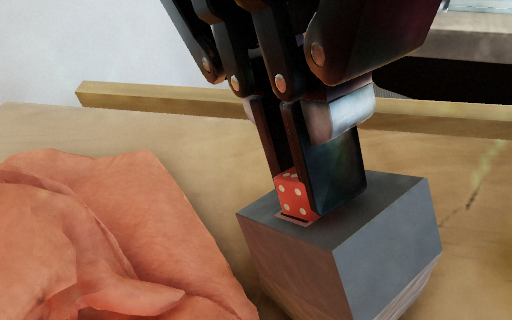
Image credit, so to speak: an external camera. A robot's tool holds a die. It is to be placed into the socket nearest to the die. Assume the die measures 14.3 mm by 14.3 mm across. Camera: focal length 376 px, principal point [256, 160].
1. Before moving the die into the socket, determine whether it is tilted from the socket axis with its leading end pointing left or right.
Left
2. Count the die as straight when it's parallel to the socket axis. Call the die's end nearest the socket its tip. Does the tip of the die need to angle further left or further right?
Further right
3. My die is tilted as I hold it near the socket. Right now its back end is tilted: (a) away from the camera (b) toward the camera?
b
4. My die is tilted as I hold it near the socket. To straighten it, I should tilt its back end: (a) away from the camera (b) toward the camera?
a
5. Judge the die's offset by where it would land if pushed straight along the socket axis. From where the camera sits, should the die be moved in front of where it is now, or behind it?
behind
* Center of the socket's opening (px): [307, 207]
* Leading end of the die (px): [310, 207]
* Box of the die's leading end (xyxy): [282, 194, 340, 223]
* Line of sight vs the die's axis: 60°
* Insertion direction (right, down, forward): [0.32, 0.90, 0.30]
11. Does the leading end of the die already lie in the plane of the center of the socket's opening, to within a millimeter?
Yes
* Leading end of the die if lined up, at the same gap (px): [307, 205]
